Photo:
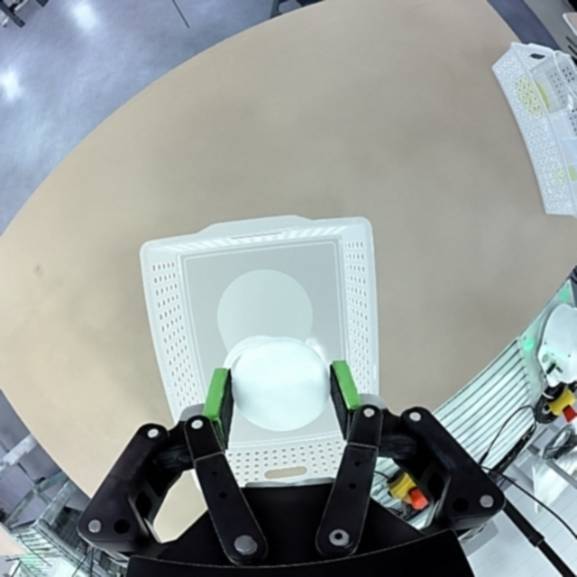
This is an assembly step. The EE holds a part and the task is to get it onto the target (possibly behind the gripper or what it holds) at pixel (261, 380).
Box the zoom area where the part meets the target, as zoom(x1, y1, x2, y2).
zoom(190, 290, 430, 530)
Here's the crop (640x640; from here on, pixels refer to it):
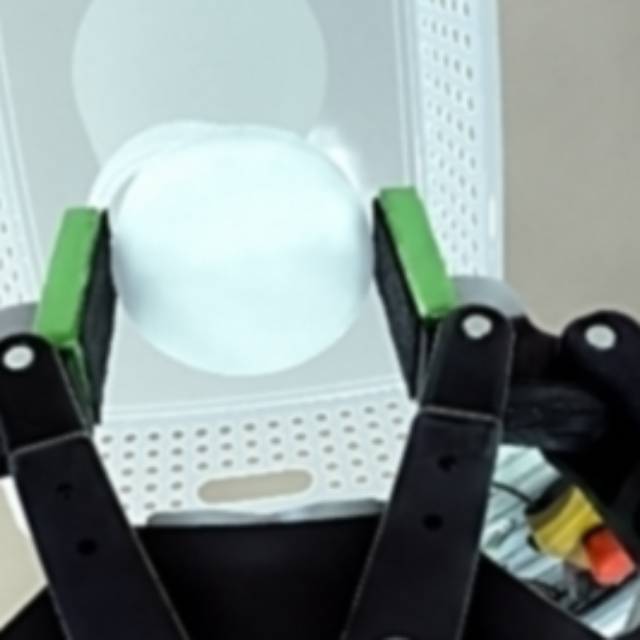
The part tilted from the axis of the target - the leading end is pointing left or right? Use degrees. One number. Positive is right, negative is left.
1
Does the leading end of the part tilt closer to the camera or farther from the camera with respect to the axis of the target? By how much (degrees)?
0°
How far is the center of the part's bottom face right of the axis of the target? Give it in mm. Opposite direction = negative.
11.3
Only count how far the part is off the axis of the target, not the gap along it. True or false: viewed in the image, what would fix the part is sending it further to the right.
False
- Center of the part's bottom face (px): (242, 241)
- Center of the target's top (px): (188, 240)
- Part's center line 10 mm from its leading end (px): (243, 262)
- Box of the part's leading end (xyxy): [117, 122, 365, 344]
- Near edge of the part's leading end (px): (241, 122)
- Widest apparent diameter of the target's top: 212 px
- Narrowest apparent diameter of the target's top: 189 px
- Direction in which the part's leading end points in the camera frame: [-0.05, -0.13, 0.99]
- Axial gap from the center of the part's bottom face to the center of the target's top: 1.1 mm
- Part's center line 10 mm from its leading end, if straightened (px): (244, 262)
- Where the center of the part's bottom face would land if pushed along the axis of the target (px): (241, 238)
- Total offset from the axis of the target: 11.3 mm
